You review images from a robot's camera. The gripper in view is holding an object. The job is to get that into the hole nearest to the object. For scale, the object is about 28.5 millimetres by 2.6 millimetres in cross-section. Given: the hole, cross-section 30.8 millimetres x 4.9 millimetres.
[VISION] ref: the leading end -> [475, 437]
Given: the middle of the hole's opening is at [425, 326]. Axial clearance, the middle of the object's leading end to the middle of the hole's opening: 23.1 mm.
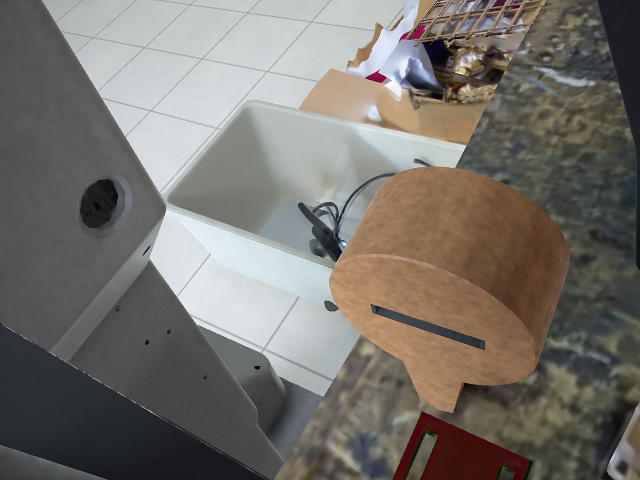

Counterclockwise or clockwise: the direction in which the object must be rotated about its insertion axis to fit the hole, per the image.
counterclockwise
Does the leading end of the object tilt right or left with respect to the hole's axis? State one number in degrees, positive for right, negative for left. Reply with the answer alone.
1
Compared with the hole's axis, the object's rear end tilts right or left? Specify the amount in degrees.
Left, 1°
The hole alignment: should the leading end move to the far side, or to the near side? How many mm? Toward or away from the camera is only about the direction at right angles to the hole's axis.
0.0 mm
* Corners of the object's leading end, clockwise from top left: [421, 411], [532, 461], [531, 464], [421, 414]
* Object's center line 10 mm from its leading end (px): [460, 474]
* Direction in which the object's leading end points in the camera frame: [0.46, -0.75, 0.47]
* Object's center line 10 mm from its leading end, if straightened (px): [461, 474]
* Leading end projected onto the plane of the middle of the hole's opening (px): [503, 359]
